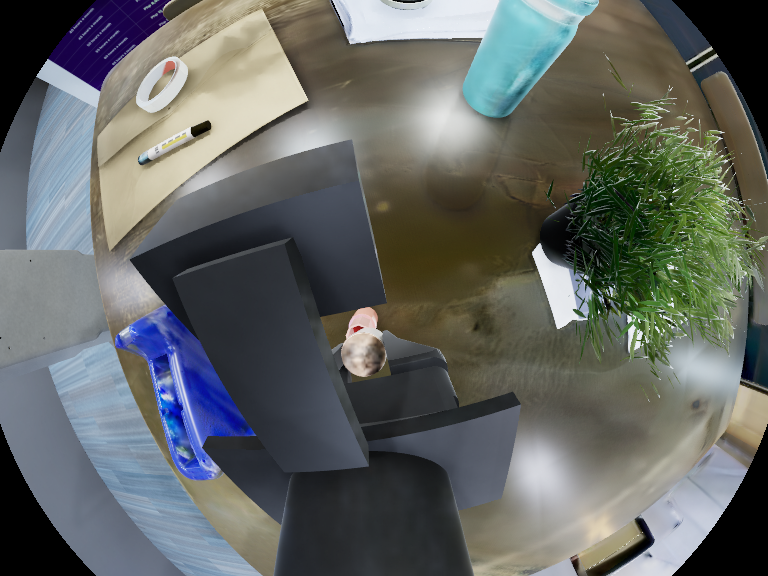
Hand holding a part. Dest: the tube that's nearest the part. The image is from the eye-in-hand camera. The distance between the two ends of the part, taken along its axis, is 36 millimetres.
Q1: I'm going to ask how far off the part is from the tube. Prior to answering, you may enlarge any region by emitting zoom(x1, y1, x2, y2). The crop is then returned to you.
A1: zoom(320, 290, 420, 390)
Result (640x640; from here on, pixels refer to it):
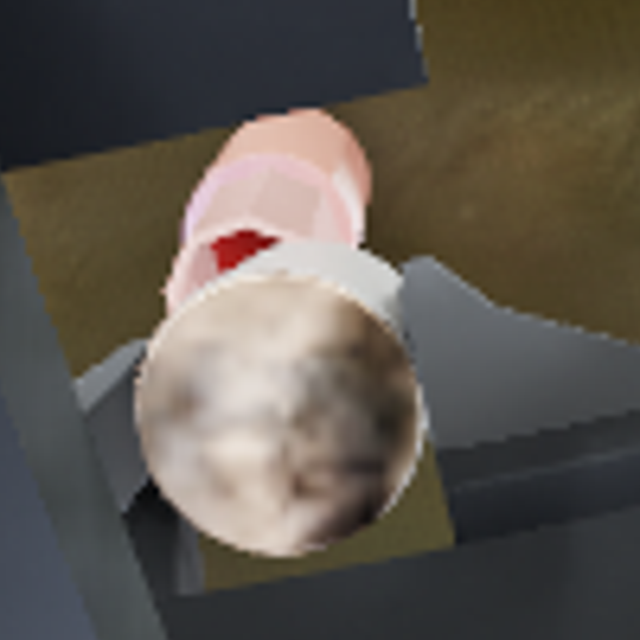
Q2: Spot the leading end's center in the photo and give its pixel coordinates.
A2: [316, 359]
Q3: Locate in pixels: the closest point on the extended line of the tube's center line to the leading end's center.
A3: [221, 363]
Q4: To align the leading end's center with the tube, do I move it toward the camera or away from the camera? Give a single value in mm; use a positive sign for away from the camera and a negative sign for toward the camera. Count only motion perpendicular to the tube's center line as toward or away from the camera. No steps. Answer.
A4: 3.5
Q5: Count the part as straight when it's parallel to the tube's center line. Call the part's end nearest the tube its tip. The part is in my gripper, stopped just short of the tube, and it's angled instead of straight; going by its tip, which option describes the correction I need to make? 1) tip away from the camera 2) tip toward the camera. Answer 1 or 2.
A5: 2
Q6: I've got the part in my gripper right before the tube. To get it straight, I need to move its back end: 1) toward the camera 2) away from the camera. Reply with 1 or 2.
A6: 2
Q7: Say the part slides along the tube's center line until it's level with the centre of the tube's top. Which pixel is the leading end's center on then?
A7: [330, 292]
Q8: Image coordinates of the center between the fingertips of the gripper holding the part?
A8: [295, 357]
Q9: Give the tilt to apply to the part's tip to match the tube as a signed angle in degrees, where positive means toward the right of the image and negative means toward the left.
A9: -4°
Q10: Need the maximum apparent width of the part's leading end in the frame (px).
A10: 242 px
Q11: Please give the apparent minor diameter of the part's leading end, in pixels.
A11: 235 px
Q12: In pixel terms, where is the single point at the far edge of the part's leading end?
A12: [281, 471]
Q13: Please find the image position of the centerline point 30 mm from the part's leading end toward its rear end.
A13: [284, 404]
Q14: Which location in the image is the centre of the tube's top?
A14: [247, 296]
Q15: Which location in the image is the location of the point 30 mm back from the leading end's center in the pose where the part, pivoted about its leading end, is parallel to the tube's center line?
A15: [297, 451]
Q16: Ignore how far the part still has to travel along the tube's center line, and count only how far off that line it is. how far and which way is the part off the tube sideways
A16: 9.6 mm right
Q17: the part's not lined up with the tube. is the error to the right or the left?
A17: to the right
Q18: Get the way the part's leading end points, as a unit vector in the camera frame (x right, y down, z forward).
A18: [0.05, 0.07, 1.00]
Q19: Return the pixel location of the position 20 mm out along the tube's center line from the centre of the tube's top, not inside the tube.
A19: [230, 340]
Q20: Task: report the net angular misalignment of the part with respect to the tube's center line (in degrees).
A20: 9°
